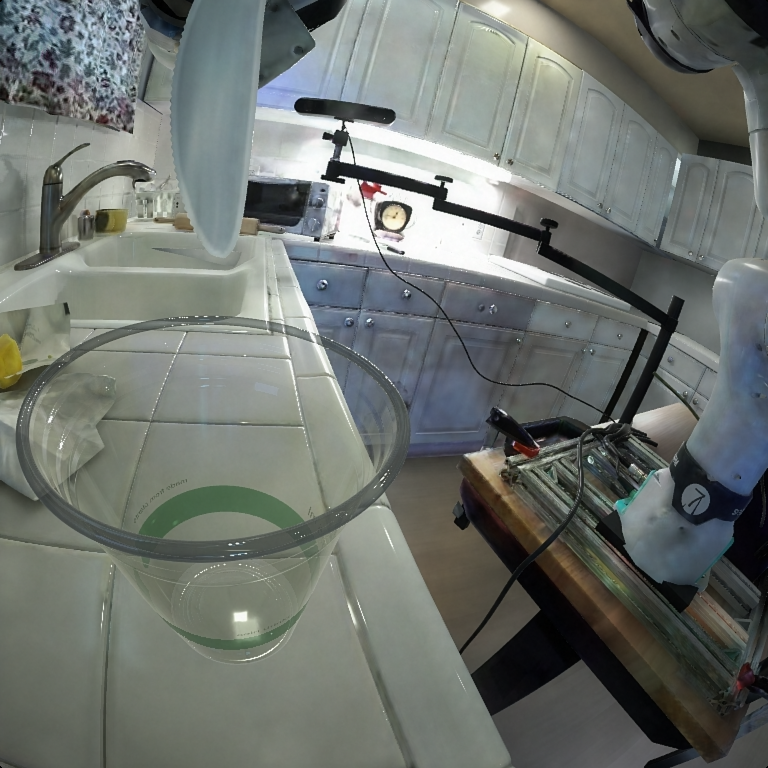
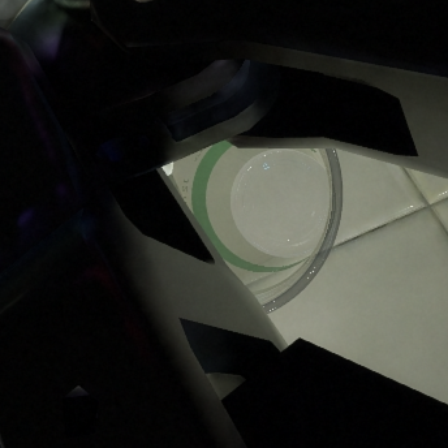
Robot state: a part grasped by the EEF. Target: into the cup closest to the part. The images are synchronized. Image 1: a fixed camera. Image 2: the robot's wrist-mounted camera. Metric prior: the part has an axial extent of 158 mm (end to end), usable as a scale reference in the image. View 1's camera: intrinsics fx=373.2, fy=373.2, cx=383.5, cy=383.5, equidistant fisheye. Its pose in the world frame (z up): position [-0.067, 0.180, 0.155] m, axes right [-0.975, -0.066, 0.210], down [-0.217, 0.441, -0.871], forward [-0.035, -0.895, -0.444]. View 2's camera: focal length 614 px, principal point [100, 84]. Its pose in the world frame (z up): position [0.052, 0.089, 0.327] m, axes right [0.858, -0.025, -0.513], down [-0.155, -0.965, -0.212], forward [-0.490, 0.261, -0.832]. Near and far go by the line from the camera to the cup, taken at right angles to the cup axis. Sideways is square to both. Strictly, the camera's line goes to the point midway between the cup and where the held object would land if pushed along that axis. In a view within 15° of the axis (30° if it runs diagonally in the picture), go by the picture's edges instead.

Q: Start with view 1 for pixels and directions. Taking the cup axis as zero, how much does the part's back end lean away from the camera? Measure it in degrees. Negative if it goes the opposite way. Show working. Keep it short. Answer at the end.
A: If it were straight, the part would be seen about 79° from end-on
It's seen about 76° from end-on
Its back end leans 79 - 76 = 3° closer to the camera, so its leading end points farther from the camera
Answer: -3

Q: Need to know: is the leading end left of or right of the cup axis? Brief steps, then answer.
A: Leading end at [220, 257], cup at [211, 381]
Gap along the axis ≈ 29.2 mm
Pushed straight in, it lands at [215, 386]
Its miss has a component of 3.9 px right
Scale that way ≈ 4.2 px/mm
Offset = 3.9 / 4.2 = 0.9 mm
Answer: right

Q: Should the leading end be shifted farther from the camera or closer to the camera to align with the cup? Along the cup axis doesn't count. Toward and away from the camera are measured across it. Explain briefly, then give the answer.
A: View 1: leading end at [220, 257], cup at [211, 381]
View 2: leading end at [166, 175], cup at [205, 186]
Let g be the gap along the axis, d the offset away from view 1's camera, and s the offset to the right in view 1
s ≈ 0.9 mm
In view 1 it looks 24.4 mm out along the axis: 0.87 g + 0.49 d = 24.4
In view 2 it looks 12.8 mm out along the axis: 0.37 g - 0.62 d + 0.69 s = 12.8
Solving: g = 29.3 mm, d = -2.2 mm
Answer: farther

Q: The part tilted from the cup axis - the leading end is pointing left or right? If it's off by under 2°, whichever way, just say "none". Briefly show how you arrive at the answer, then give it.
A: Leading end at [220, 257]
30 mm back along its center line: [225, 106]
If it were straight, that would be at [244, 109]
The difference has a component of 19.0 px left
At about 5.25 px/mm, that's 19.0 / 5.25 = 3.6 mm
Its back end leans asin(3.6 / 30) = 7° that way, so its leading end points right
Answer: right
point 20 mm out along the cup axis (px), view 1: [213, 298]
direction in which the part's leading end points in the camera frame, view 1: [-0.12, 0.83, 0.54]
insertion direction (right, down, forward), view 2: [0.51, 0.21, 0.83]
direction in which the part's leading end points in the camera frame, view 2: [0.44, 0.33, 0.84]
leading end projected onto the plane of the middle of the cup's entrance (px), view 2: [200, 182]

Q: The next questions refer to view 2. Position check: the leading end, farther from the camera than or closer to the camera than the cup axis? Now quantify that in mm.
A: farther, 2.2 mm

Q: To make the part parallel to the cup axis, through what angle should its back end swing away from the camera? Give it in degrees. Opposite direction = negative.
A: 3

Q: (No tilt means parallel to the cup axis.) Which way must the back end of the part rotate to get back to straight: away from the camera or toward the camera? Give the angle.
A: Away from the camera, 3°
